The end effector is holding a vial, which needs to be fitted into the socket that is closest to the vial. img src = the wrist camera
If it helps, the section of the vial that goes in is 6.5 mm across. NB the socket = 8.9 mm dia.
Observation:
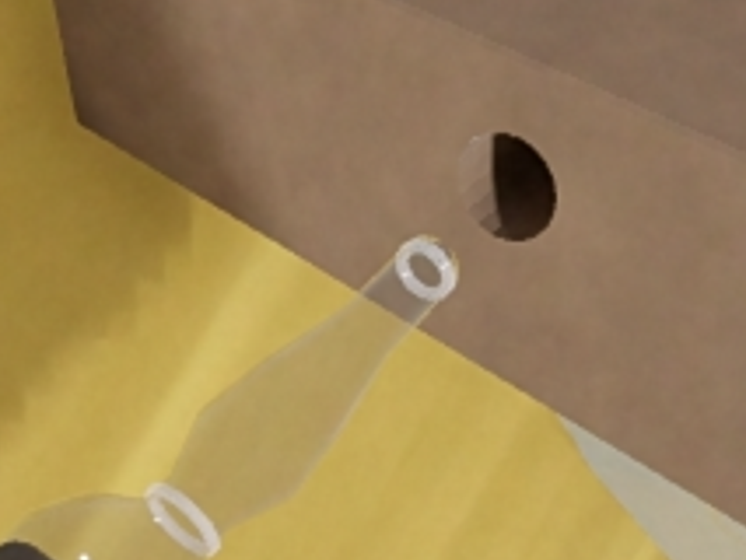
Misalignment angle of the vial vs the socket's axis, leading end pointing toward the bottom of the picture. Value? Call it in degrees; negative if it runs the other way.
-4
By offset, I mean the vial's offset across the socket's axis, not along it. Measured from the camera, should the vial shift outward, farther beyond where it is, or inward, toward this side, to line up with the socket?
Inward
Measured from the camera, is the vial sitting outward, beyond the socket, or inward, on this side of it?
Outward
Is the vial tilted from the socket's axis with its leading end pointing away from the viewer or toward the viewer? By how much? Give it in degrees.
Toward, 1°
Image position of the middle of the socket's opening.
(505, 188)
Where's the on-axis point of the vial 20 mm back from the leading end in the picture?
(287, 411)
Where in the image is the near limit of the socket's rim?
(542, 156)
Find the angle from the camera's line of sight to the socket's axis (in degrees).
46°
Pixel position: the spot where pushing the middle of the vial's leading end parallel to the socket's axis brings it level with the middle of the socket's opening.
(480, 218)
